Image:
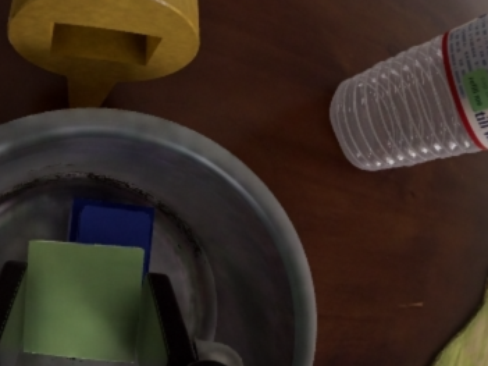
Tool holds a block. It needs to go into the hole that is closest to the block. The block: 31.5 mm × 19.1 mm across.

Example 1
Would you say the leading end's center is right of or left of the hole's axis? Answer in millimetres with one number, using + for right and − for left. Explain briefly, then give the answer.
Leading end at (88, 244), hole at (102, 45)
Gap along the axis ≈ 61.3 mm
Pushed straight in, it lands at (104, 52)
Its miss has a component of 2.0 px right
Scale that way ≈ 3.18 px/mm
Offset = 2.0 / 3.18 = 0.6 mm
Answer: 0.6
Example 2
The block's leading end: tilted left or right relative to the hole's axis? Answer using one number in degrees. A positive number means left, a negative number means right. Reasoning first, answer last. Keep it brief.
Leading end at (88, 244)
30 mm back along its center line: (81, 343)
If it were straight, that would be at (79, 343)
The difference has a component of 1.3 px right
At about 3.32 px/mm, that's 1.3 / 3.32 = 0.4 mm
Its rear end leans asin(0.4 / 30) = 1° that way, so its leading end points left
Answer: 1
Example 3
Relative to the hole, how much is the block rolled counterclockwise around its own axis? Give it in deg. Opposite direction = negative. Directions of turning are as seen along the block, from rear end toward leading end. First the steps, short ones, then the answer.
Across its leading end, its midline runs from (36, 240) to (142, 248)
Matched to the hole, that would run from (34, 240) to (140, 247)
So it's rolled about 11° counterclockwise
Answer: 11
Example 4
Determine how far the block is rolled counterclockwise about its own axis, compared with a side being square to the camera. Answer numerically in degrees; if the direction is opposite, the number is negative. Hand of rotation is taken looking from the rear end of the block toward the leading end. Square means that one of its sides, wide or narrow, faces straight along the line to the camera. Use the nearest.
5
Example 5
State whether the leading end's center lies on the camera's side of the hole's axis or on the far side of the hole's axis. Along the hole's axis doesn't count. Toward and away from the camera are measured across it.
Far side
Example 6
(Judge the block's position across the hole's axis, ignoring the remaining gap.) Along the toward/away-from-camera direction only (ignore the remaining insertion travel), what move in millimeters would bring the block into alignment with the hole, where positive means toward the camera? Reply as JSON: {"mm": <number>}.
{"mm": 4.9}
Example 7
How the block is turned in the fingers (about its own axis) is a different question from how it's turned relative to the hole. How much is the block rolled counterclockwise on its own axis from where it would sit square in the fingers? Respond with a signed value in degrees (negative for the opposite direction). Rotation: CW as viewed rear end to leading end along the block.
6
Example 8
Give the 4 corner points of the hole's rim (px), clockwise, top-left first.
(50, 22), (162, 37), (145, 65), (49, 53)
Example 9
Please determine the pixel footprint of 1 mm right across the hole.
3.2
